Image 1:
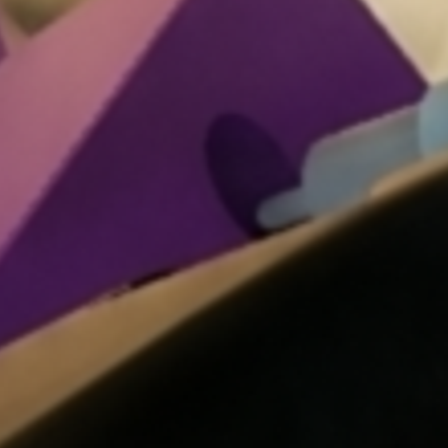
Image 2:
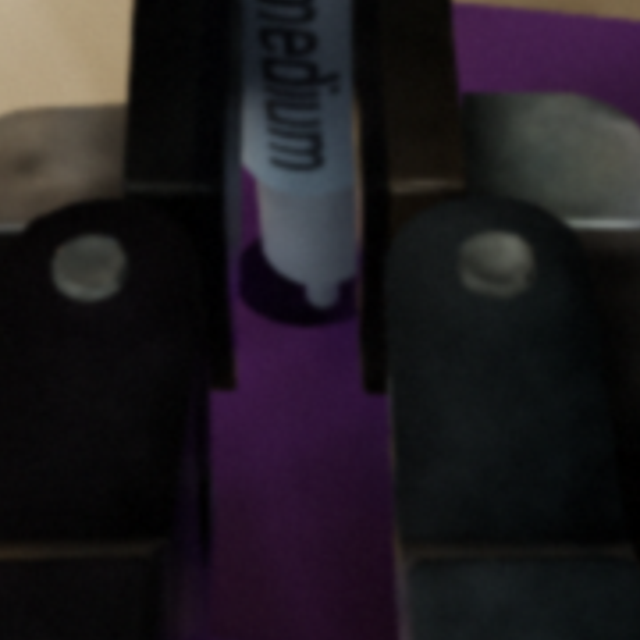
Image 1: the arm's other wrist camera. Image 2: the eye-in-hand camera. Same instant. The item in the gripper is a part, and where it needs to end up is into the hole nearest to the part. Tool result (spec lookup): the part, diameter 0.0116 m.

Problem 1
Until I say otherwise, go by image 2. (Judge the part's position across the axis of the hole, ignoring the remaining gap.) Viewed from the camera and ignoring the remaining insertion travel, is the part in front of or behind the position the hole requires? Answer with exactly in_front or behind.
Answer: in_front
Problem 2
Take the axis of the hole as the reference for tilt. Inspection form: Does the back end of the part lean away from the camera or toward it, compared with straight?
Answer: The back end leans 15° toward the camera.
